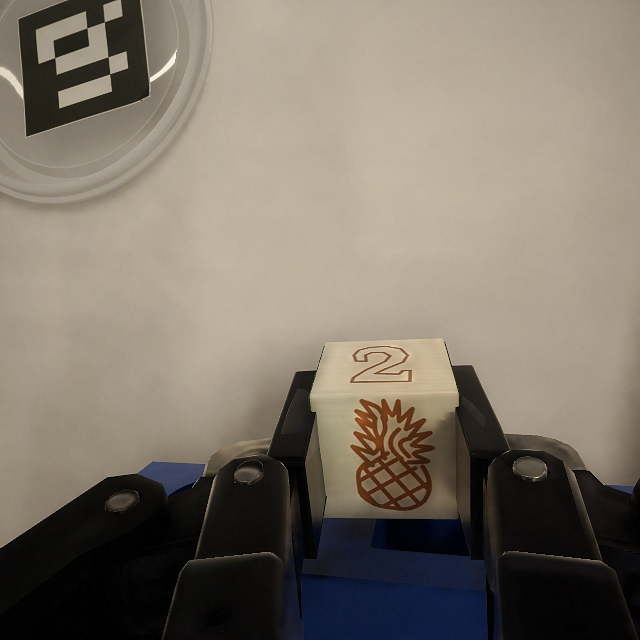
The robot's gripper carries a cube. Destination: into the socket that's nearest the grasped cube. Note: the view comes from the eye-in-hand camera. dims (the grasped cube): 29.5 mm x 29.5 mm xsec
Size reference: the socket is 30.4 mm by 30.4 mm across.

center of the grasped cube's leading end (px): [388, 477]
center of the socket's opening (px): [443, 516]
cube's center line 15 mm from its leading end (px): [385, 421]
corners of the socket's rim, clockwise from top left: [384, 483], [504, 490], [522, 560], [370, 548]
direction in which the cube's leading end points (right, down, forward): [0.08, 0.95, 0.31]
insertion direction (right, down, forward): [0.05, 0.99, 0.14]
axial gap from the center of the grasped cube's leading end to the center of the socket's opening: 8.5 mm
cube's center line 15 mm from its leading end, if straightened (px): [386, 417]
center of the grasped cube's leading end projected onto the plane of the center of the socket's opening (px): [389, 511]
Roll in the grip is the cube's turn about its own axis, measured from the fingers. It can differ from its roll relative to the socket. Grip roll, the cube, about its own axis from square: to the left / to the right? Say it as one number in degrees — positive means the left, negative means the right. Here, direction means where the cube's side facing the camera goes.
1
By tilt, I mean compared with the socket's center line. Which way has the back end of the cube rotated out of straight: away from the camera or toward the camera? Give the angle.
Toward the camera, 10°
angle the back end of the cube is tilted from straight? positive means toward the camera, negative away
+10°
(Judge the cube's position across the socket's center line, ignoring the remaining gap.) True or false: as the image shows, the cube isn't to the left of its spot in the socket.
False
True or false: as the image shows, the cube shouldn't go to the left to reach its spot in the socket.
True
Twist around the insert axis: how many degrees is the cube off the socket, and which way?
5°, counterclockwise
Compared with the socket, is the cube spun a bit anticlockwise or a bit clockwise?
anticlockwise
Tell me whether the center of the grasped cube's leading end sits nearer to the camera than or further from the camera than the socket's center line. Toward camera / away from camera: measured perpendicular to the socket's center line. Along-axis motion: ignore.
further
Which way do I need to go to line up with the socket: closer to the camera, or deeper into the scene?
Closer to the camera.
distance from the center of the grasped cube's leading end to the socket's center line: 12.5 mm
